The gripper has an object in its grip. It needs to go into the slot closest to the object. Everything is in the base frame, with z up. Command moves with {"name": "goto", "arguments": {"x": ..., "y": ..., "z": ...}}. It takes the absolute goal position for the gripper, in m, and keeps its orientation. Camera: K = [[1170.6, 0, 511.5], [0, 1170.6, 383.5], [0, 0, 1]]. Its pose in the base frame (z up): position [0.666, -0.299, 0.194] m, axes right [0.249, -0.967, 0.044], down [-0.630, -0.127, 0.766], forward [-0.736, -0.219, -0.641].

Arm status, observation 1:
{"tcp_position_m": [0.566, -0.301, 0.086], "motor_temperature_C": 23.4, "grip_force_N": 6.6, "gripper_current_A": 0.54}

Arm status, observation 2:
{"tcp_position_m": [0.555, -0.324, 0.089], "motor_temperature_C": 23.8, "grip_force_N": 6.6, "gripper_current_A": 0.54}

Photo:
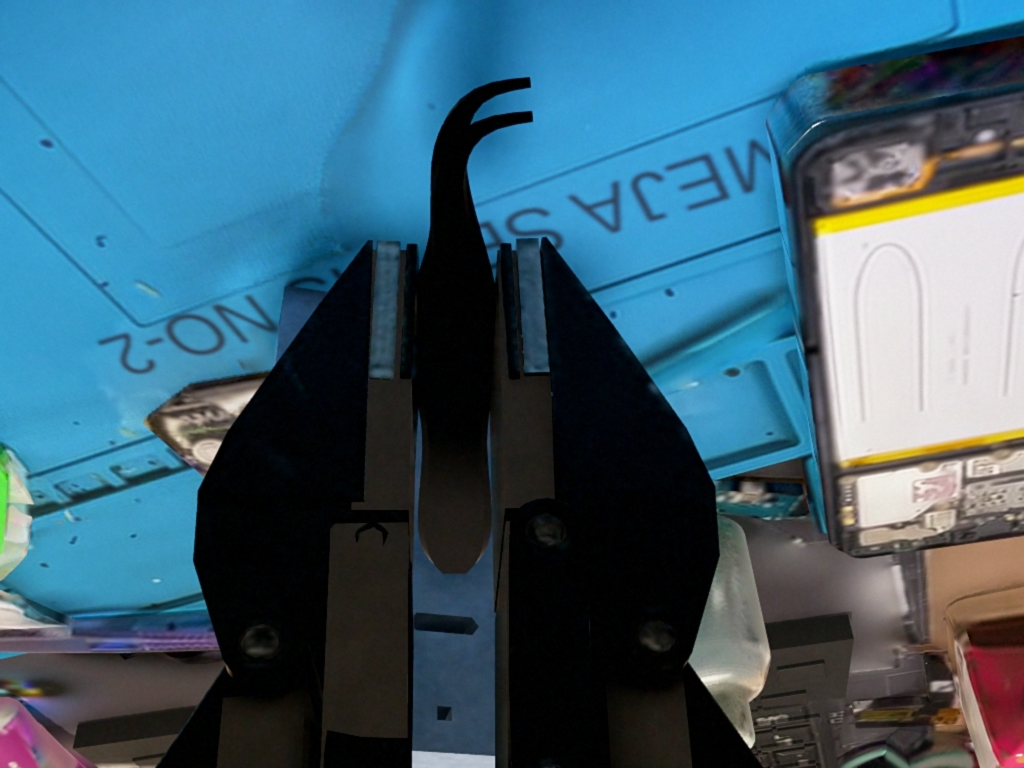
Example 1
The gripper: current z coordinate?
0.089 m
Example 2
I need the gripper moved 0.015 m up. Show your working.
Now at [0.555, -0.324, 0.089]
Move by [0.000, 0.000, 0.015]
x: 0.555 + 0.000 = 0.555
y: -0.324 + 0.000 = -0.324
z: 0.089 + 0.015 = 0.104
So: {"name": "goto", "arguments": {"x": 0.555, "y": -0.324, "z": 0.104}}
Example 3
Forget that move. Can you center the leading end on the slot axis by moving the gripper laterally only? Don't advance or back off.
{"name": "goto", "arguments": {"x": 0.555, "y": -0.327, "z": 0.087}}
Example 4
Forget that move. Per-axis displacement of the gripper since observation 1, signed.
[-0.011, -0.023, 0.003]
